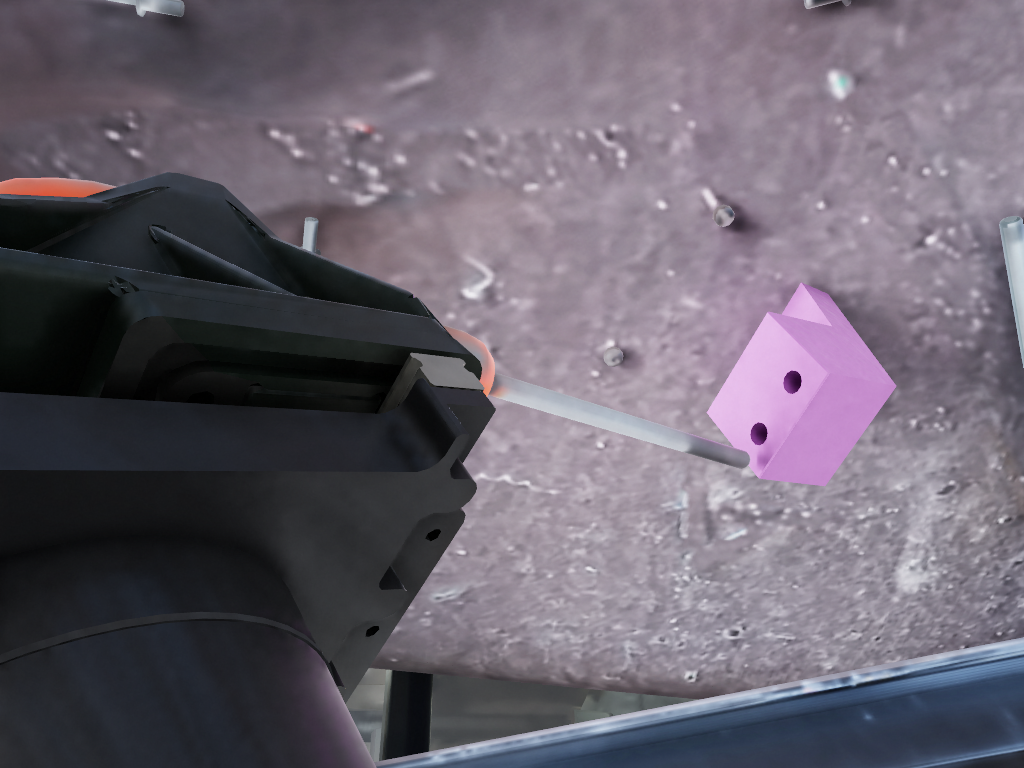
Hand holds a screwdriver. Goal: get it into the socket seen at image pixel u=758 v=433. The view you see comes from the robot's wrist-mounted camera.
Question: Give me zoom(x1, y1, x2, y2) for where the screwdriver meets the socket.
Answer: zoom(660, 380, 800, 520)
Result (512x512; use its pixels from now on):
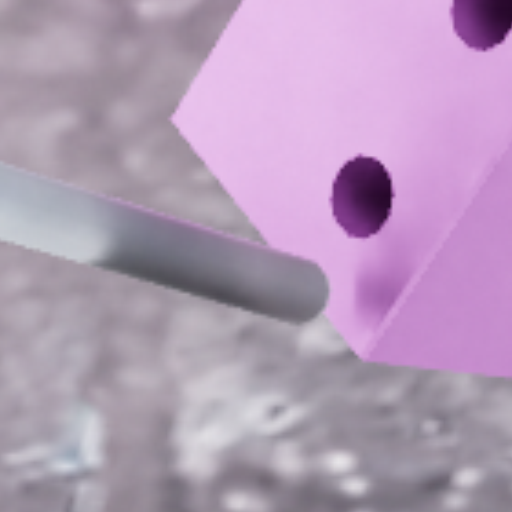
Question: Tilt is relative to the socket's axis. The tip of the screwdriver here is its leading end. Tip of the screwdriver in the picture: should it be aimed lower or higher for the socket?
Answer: higher
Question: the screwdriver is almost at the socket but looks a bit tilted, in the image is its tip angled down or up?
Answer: its tip is angled down.
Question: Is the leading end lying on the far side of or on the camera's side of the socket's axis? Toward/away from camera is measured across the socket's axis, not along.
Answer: camera's side
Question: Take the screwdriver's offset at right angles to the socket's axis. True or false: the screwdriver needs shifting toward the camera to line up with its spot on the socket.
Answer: False
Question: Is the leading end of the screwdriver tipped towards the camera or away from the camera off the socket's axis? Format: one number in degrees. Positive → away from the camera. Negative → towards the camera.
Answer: 1
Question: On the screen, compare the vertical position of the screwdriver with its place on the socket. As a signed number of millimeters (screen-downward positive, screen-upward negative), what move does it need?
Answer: -8.2 mm
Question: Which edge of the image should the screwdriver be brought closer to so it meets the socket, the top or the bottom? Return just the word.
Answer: top
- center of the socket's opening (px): [361, 196]
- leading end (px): [314, 296]
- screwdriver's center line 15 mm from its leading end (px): [171, 251]
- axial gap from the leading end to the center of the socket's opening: 5.3 mm
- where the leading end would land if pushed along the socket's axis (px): [365, 302]
